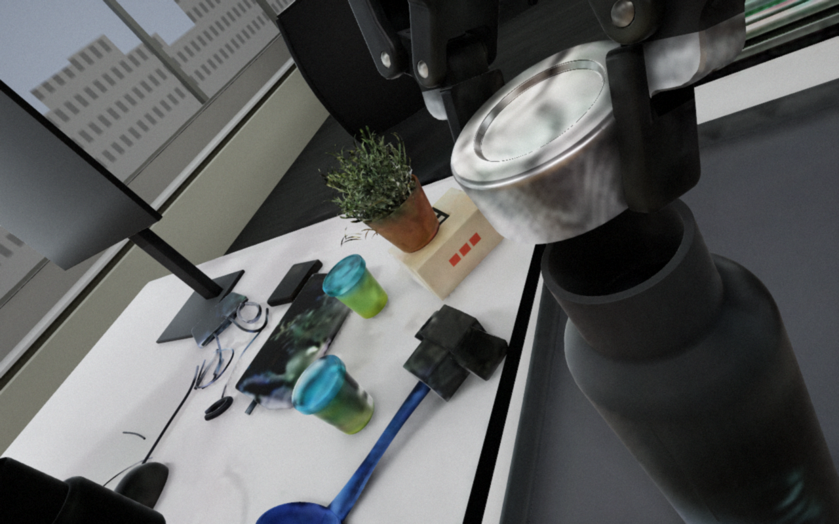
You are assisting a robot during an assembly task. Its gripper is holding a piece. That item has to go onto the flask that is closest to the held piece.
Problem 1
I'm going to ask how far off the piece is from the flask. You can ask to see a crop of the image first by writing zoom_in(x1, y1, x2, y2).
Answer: zoom_in(440, 10, 770, 340)
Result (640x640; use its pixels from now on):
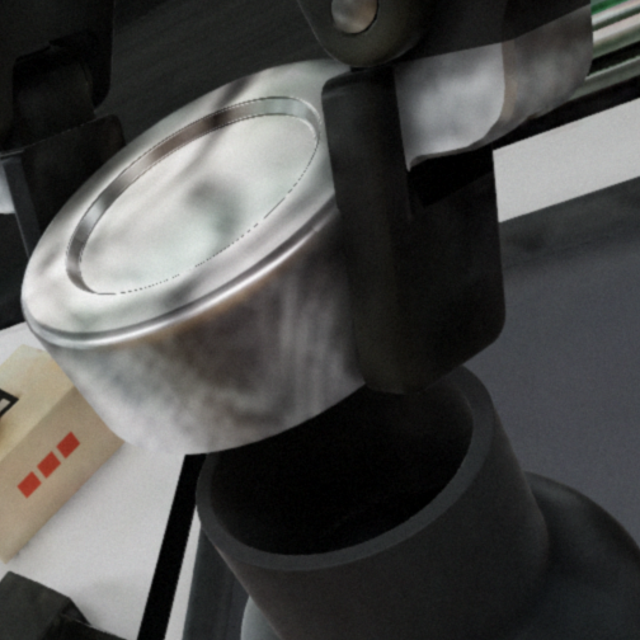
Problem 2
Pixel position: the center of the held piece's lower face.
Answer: (257, 312)
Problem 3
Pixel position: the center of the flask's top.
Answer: (331, 451)
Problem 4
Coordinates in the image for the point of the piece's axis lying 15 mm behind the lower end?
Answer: (211, 238)
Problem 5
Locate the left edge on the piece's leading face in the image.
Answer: (99, 408)
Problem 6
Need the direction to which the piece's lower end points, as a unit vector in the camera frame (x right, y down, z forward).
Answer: [0.60, 0.61, 0.52]
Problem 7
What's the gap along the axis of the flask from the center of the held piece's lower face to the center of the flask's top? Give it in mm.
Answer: 28.1 mm
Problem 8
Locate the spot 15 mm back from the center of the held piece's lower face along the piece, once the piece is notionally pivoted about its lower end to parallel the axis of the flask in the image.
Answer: (214, 235)
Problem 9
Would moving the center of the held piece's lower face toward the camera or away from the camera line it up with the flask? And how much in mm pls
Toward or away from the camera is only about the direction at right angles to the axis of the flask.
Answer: 3.3 mm toward
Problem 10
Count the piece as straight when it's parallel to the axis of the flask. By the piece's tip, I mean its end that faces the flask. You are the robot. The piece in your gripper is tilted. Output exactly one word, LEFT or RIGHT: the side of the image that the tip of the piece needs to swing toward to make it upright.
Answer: LEFT
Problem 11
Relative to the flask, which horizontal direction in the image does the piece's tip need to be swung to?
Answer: Left
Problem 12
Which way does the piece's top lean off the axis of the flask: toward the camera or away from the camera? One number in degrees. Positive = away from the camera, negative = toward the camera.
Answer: -2
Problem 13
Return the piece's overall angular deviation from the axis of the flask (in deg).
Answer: 3
